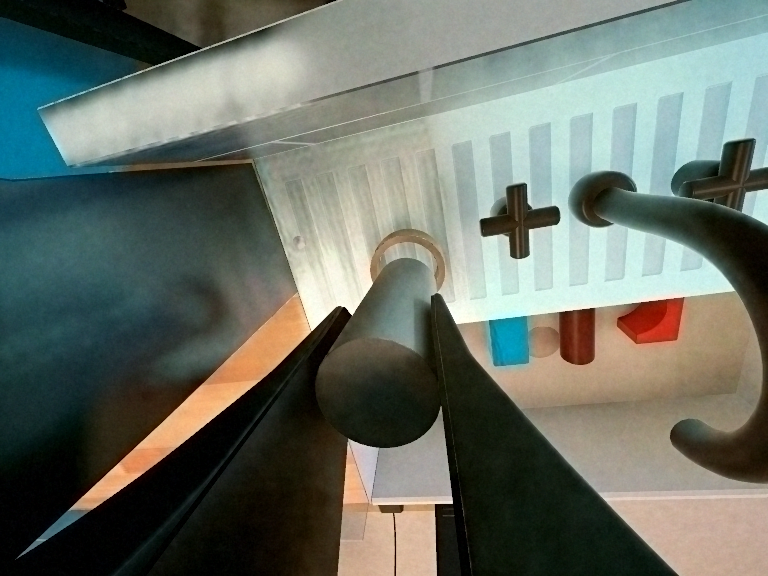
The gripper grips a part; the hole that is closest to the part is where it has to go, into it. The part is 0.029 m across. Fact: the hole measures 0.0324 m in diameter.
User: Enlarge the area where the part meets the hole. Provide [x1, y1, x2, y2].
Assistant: [260, 180, 570, 490]
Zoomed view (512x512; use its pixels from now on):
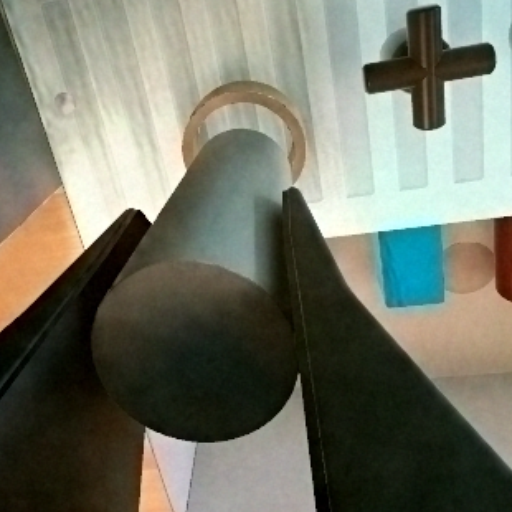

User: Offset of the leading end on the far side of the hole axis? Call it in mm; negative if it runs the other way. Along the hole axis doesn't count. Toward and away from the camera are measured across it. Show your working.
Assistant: Leading end at (241, 176), hole at (243, 152)
Gap along the axis ≈ 16.7 mm
Pushed straight in, it lands at (244, 156)
Its miss has a component of 4.1 px farther from the camera
Scale that way ≈ 2.89 px/mm
Offset = 4.1 / 2.89 = 1.4 mm
=> 1.4

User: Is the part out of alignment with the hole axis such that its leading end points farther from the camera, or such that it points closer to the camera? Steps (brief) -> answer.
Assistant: If it were straight, the part would be seen about 23° from end-on
It's seen about 17° from end-on
Its tail end leans 23 - 17 = 6° closer to the camera, so its leading end points farther from the camera
=> farther

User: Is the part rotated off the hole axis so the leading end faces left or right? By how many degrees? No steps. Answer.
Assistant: 2° right

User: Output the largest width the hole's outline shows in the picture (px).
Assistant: 101

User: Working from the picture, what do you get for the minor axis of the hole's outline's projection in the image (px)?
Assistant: 94

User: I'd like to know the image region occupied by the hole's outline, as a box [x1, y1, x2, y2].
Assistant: [193, 102, 293, 197]

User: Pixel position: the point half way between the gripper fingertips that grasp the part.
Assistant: (208, 209)

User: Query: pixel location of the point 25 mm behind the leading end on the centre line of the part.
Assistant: (233, 204)

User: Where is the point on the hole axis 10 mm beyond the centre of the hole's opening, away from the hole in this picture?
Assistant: (241, 163)

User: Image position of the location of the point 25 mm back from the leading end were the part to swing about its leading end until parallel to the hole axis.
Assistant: (236, 214)

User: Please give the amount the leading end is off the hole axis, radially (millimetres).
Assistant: 1.5
